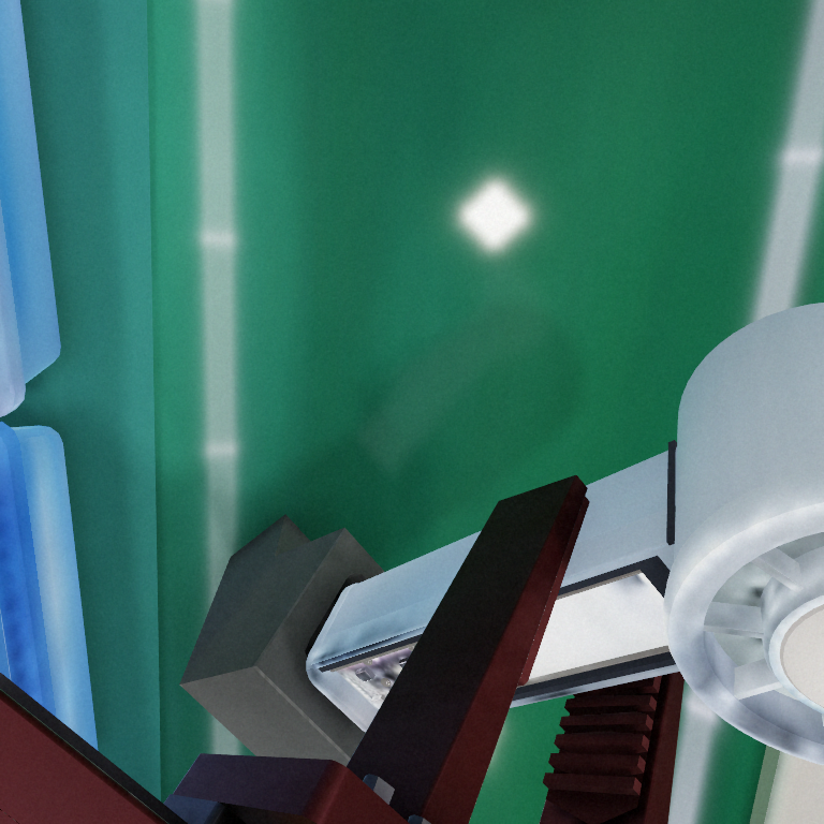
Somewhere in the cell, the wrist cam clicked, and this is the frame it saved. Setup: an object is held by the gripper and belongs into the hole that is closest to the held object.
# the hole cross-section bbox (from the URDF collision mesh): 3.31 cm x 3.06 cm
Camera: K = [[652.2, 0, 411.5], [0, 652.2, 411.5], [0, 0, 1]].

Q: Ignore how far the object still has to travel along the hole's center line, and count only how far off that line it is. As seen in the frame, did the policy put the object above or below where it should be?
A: Below
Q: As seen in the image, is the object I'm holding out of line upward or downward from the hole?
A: downward
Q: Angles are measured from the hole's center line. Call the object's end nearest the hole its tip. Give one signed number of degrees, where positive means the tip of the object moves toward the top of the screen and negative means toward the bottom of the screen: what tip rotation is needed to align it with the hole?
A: 4
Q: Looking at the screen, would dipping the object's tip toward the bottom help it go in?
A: No
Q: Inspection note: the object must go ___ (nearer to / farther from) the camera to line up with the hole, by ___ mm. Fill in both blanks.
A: Farther from, 5.4 mm
